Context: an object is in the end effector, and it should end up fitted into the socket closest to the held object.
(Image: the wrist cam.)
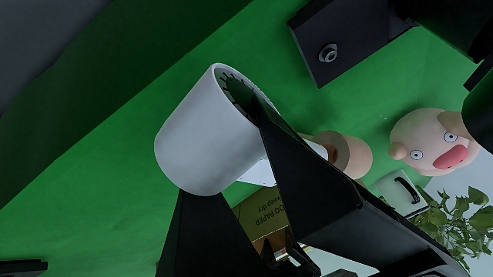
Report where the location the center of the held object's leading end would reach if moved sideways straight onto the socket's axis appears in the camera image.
(317, 153)
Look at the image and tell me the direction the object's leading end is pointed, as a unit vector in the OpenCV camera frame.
[0.63, 0.18, 0.75]
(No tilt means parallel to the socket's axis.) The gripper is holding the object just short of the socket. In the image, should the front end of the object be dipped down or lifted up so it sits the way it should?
up
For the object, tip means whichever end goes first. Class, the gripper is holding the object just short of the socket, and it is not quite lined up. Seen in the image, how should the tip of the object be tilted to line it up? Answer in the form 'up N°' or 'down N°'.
up 4.1°
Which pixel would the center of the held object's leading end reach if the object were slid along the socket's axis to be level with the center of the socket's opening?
(325, 158)
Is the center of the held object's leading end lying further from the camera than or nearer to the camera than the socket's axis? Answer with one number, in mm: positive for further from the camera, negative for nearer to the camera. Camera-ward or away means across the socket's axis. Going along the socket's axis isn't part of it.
0.7
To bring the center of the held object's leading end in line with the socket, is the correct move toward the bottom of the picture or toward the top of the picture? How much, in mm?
3.8 mm up
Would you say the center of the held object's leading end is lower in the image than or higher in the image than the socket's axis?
lower
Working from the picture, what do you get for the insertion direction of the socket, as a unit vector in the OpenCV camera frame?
[0.75, 0.12, 0.65]
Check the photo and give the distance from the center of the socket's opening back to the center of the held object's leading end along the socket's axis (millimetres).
15.8
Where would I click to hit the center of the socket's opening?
(326, 154)
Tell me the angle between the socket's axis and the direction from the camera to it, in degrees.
30.5
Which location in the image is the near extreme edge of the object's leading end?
(328, 158)
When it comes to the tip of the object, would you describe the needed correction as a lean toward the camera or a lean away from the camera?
Toward
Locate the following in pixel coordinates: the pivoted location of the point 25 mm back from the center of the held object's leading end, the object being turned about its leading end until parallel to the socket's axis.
(301, 155)
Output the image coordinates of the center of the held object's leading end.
(316, 157)
